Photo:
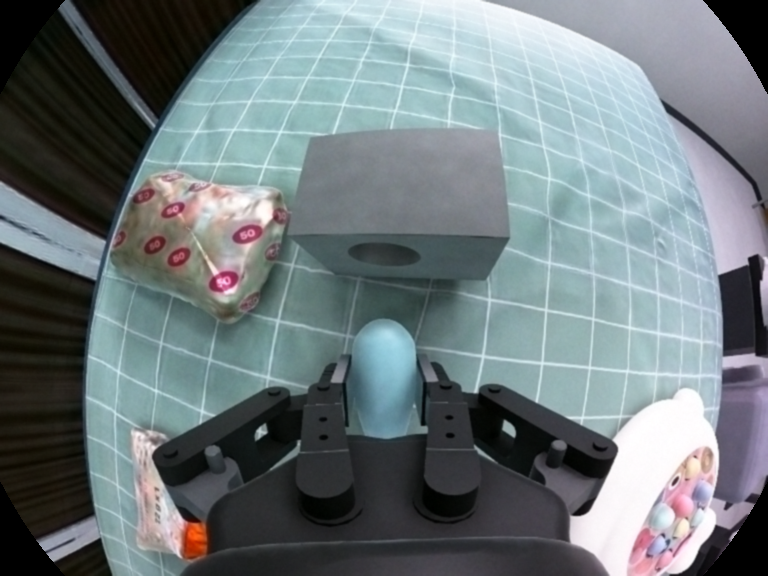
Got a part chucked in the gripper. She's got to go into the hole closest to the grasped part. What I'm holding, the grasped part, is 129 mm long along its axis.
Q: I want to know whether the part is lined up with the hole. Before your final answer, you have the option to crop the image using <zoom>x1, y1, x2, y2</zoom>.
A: <zoom>240, 190, 560, 510</zoom>
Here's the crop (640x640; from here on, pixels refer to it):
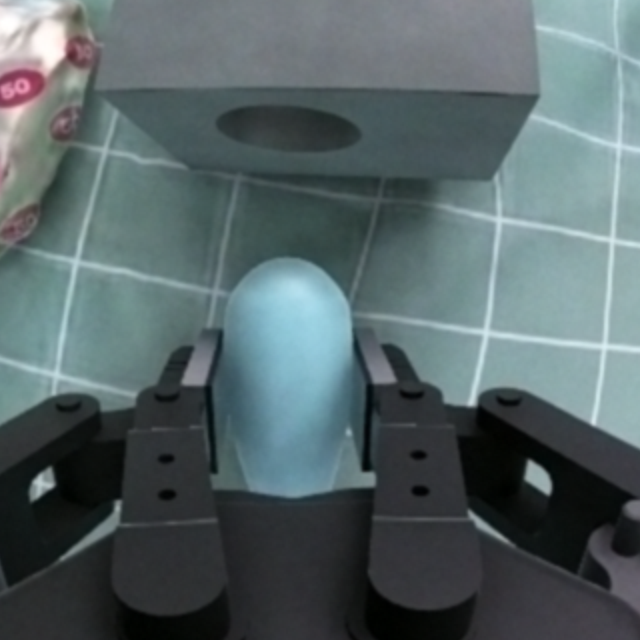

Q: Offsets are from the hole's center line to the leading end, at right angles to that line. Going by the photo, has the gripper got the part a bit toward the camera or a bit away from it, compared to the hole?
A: A bit away from the camera, 2.6 mm.

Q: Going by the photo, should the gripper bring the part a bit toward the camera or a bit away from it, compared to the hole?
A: A bit toward the camera, 2.6 mm.

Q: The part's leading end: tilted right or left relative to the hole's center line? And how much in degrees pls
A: Left, 6.0°

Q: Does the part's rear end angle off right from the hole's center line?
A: Yes
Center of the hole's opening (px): (288, 131)
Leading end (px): (286, 257)
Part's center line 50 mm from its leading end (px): (290, 458)
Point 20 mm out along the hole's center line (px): (281, 209)
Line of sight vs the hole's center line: 71.2°
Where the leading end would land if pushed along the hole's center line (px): (296, 135)
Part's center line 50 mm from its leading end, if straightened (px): (268, 459)
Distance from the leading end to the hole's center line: 3.3 mm
